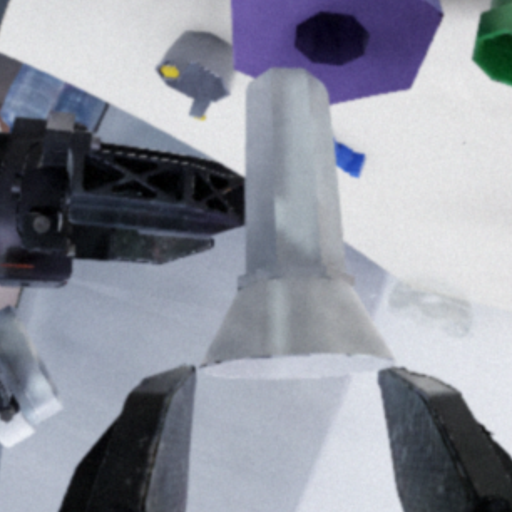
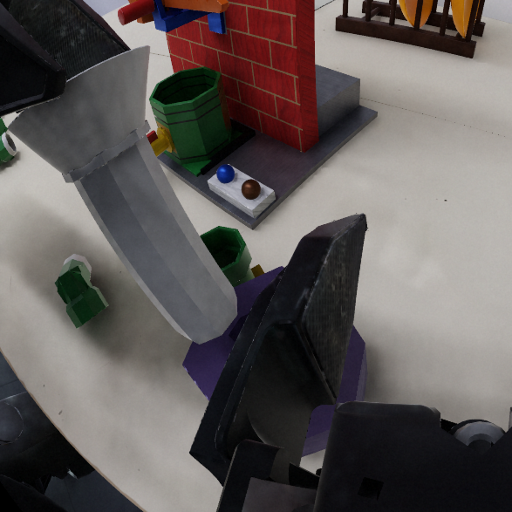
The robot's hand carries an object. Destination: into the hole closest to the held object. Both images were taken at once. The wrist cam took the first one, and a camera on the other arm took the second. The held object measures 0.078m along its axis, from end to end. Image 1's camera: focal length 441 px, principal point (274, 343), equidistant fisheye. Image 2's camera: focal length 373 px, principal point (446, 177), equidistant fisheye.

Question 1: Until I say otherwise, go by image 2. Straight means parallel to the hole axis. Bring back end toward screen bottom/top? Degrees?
Toward screen bottom, 2.7°
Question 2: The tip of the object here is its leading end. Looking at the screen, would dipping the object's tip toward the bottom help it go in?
No
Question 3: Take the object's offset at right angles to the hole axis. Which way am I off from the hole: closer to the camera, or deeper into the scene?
Closer to the camera.
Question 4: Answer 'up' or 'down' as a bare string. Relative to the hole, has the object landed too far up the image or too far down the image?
down
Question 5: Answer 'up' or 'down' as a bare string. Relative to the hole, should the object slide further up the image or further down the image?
up
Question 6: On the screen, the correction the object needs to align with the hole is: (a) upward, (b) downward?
(a) upward
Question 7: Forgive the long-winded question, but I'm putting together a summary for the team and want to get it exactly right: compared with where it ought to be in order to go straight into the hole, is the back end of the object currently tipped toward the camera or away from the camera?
Away
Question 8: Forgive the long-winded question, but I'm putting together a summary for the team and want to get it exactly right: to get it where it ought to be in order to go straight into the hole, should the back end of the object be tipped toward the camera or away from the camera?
Toward
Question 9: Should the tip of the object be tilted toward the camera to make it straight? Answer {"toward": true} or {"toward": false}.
{"toward": false}
